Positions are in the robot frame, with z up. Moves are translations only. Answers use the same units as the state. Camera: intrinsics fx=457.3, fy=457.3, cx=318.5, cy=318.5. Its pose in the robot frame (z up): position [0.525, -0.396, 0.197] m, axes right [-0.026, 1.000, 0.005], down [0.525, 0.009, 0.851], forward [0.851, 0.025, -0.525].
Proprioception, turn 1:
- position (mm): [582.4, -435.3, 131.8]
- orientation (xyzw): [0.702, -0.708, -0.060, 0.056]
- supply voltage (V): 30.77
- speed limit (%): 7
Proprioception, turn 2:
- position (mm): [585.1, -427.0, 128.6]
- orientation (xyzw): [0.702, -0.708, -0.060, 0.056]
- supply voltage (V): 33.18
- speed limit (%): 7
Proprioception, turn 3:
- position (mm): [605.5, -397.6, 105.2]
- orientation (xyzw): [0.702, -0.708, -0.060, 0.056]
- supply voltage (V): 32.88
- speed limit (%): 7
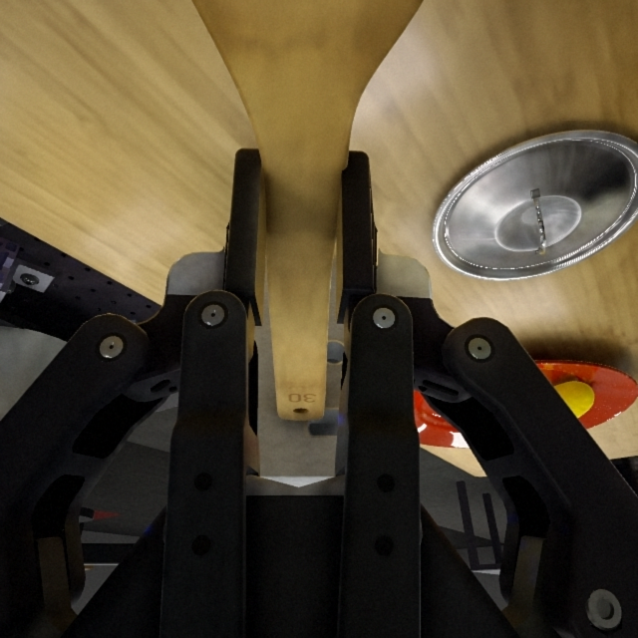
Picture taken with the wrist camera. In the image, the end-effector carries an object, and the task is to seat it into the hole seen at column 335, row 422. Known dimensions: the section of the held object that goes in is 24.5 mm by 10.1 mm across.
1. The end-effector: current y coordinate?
-397.6 mm
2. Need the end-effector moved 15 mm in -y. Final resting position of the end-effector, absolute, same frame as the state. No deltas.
[605.5, -412.6, 105.2]
